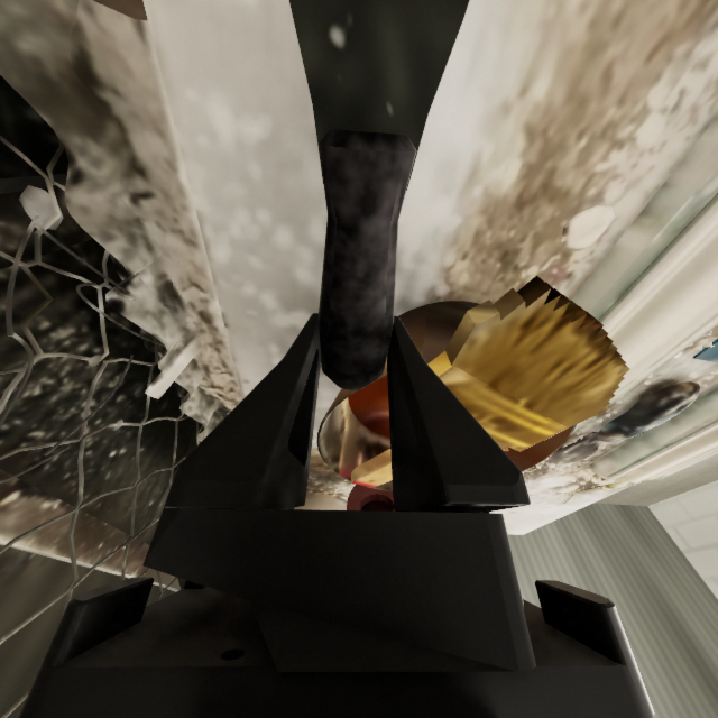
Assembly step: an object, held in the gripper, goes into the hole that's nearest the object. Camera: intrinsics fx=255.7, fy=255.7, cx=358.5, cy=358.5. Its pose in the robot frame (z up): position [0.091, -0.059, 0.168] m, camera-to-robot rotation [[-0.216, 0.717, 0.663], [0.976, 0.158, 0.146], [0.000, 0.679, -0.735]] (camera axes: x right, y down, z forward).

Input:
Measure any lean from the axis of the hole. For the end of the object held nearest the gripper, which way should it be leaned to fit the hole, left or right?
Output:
left

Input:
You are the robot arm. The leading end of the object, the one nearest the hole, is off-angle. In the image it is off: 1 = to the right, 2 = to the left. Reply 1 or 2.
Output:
2

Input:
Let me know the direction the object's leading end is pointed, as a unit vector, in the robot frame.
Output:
[0.99, 0.15, -0.06]

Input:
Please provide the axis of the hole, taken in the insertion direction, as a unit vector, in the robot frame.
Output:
[0.96, 0.27, 0.00]

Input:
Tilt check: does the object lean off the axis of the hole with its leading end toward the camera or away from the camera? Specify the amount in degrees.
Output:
Away, 4°

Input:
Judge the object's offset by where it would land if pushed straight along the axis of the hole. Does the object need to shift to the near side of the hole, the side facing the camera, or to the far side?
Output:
near

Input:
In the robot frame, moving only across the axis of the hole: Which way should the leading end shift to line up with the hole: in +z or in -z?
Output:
+z
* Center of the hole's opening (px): (376, 506)
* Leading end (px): (351, 382)
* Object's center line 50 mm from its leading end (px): (357, 304)
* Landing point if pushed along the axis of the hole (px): (365, 504)
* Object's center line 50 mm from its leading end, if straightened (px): (342, 300)
